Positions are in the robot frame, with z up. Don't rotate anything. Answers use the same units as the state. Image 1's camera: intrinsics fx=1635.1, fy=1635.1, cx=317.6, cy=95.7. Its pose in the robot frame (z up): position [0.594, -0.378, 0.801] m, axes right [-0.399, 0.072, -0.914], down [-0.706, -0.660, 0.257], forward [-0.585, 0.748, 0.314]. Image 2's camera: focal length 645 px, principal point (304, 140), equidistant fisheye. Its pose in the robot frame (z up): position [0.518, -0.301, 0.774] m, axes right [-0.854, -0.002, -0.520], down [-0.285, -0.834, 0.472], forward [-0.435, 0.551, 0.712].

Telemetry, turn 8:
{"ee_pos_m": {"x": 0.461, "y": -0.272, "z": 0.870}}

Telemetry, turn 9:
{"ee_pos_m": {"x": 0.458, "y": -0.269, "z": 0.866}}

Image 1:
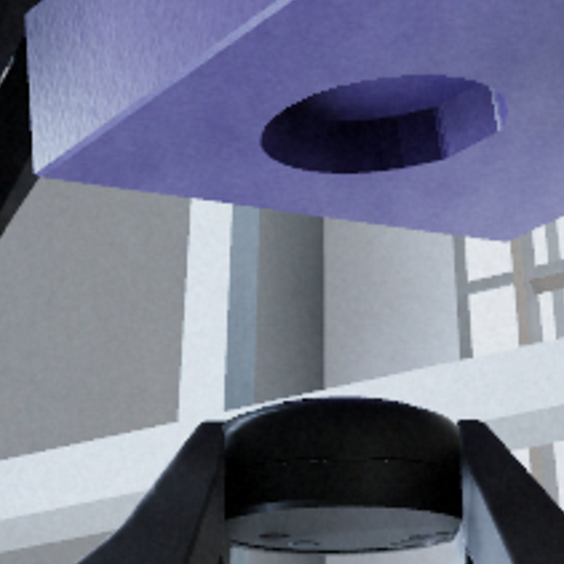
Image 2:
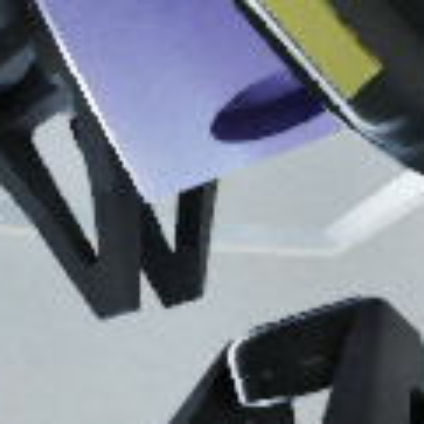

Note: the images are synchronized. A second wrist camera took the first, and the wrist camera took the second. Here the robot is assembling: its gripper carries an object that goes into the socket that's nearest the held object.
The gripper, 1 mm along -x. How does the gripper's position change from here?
{"x": -0.001, "y": 0.000, "z": 0.000}
